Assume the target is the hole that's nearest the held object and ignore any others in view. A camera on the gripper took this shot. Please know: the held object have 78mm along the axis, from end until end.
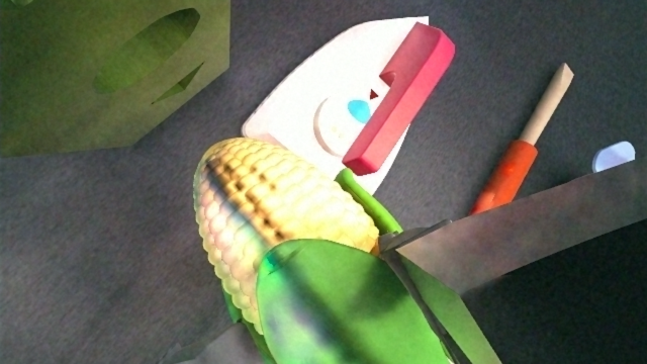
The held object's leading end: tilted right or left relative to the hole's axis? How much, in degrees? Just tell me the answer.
Right, 3°
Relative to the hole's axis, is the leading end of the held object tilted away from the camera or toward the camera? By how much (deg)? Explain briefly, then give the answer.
Leading end at [212, 146]
50 mm back along its center line: [339, 302]
If it were straight, that would be at [337, 285]
The difference has a component of 16.5 px toward the camera
At about 1.87 px/mm, that's 16.5 / 1.87 = 8.8 mm
Its tail end leans asin(8.8 / 50) = 10° that way, so its leading end points away from the camera
Final answer: Away, 10°
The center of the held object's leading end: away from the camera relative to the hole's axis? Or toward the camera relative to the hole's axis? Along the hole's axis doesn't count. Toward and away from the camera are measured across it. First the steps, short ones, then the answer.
Leading end at [212, 146], hole at [149, 52]
Gap along the axis ≈ 25.3 mm
Pushed straight in, it lands at [134, 60]
Its miss has a component of 2.6 px toward the camera
Scale that way ≈ 1.32 px/mm
Offset = 2.6 / 1.32 = 2.0 mm
Final answer: Toward
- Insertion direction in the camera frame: [-0.62, -0.74, -0.25]
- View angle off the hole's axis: 75°
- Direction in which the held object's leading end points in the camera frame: [-0.62, -0.78, -0.07]
